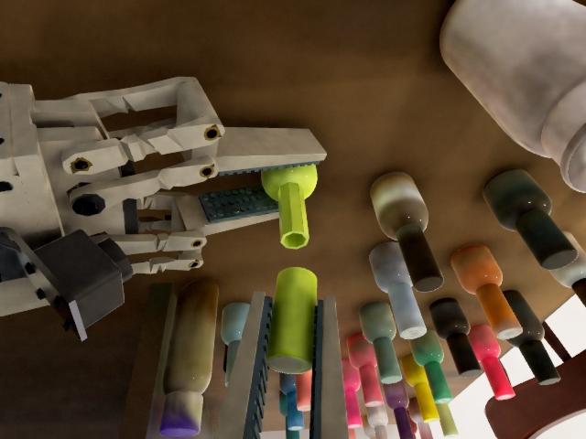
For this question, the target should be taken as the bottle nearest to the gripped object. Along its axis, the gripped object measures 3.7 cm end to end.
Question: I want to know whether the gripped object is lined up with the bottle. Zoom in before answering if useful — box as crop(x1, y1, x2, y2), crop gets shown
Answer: crop(190, 220, 370, 400)
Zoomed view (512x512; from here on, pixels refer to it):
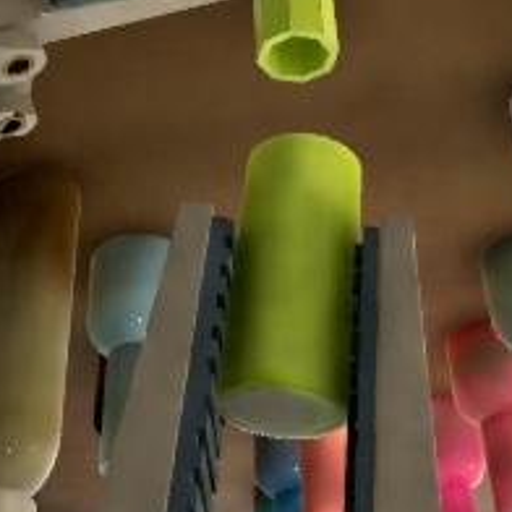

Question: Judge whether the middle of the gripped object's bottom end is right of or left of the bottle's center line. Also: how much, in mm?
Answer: 0.5 mm left

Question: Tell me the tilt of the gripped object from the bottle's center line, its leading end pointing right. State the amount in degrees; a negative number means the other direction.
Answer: 8.6

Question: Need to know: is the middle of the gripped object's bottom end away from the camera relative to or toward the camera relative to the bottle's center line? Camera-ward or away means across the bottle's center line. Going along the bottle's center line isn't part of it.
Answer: away

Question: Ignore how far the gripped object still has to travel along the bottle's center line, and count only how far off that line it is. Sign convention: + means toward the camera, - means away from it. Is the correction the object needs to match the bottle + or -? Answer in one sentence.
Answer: The correction is +.
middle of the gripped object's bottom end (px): (304, 164)
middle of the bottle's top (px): (297, 56)
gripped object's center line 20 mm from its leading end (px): (293, 289)
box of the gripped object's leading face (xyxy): [248, 130, 361, 197]
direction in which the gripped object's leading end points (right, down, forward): [0.08, -0.71, 0.70]
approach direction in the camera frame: [-0.07, -0.72, 0.69]
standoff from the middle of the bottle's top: 18.0 mm
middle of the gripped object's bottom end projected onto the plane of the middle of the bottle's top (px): (296, 70)
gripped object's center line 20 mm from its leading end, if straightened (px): (316, 289)
